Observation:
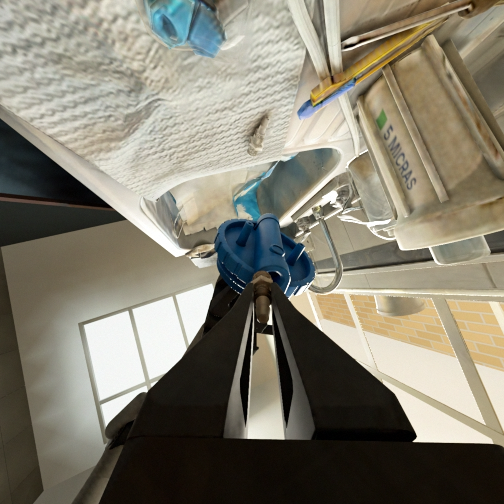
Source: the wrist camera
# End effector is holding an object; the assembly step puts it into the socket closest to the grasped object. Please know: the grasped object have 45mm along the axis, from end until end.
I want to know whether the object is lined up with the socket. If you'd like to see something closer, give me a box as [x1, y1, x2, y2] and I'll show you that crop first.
[180, 230, 330, 380]
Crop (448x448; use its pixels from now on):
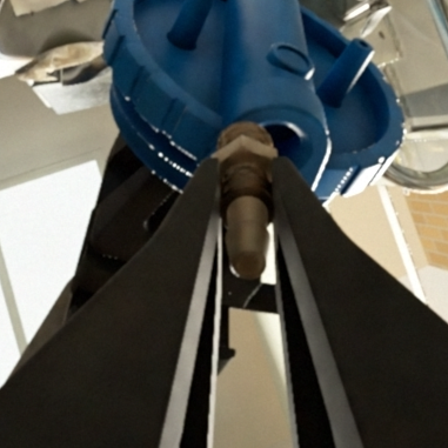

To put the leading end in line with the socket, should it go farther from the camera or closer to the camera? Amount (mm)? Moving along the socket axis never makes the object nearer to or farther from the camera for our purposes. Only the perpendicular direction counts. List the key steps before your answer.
Leading end at (244, 145), socket at (275, 149)
Gap along the axis ≈ 8.1 mm
Pushed straight in, it lands at (244, 124)
Its miss has a component of 25.5 px closer to the camera
Scale that way ≈ 3.02 px/mm
Offset = 25.5 / 3.02 = 8.4 mm
Final answer: 8.4 mm farther

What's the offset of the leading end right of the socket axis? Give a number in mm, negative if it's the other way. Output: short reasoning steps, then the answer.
Leading end at (244, 145), socket at (275, 149)
Gap along the axis ≈ 8.1 mm
Pushed straight in, it lands at (244, 124)
Its miss has a component of 29.9 px left
Scale that way ≈ 3.89 px/mm
Offset = 29.9 / 3.89 = 7.7 mm
Final answer: -7.7

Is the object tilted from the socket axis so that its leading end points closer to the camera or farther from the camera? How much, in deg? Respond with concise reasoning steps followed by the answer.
Leading end at (244, 145)
30 mm back along its center line: (247, 216)
If it were straight, that would be at (245, 245)
The difference has a component of 25.7 px closer to the camera
At about 3.57 px/mm, that's 25.7 / 3.57 = 7.2 mm
Its tail end leans asin(7.2 / 30) = 14° that way, so its leading end points farther from the camera
Final answer: 14° farther

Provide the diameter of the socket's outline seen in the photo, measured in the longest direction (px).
66

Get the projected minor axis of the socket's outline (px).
51

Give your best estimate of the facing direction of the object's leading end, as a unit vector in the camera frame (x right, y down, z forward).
[0.03, -0.31, 0.95]
